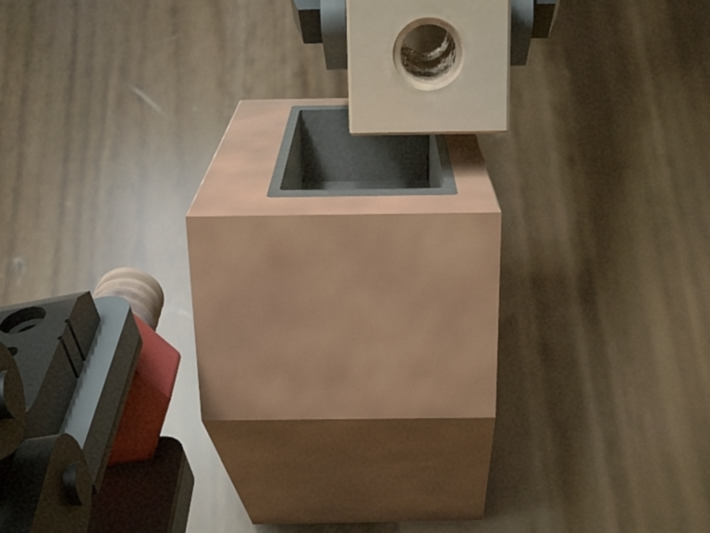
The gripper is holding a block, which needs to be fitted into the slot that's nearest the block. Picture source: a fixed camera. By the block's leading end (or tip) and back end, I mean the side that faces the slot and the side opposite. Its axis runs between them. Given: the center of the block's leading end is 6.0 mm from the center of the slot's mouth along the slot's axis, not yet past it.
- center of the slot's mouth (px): [363, 144]
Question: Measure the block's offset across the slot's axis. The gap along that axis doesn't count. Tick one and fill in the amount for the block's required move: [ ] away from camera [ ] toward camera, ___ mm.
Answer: Toward camera, 4.1 mm
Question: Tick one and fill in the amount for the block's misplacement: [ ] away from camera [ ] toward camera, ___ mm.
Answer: Away from camera, 4.1 mm
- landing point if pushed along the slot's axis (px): [426, 138]
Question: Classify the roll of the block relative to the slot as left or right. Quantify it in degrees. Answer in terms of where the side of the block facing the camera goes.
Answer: left, 2°
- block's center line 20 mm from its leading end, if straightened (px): [426, 15]
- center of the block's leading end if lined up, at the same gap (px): [362, 116]
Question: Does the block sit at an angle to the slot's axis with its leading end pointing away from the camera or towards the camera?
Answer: towards
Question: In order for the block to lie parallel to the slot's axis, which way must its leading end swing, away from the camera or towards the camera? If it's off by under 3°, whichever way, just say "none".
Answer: away
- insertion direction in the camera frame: [0.02, 0.93, 0.37]
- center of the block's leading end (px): [426, 110]
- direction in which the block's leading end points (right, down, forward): [0.02, 0.96, 0.28]
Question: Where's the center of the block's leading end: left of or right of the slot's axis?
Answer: right
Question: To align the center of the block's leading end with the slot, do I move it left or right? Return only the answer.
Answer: left
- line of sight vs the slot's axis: 75°
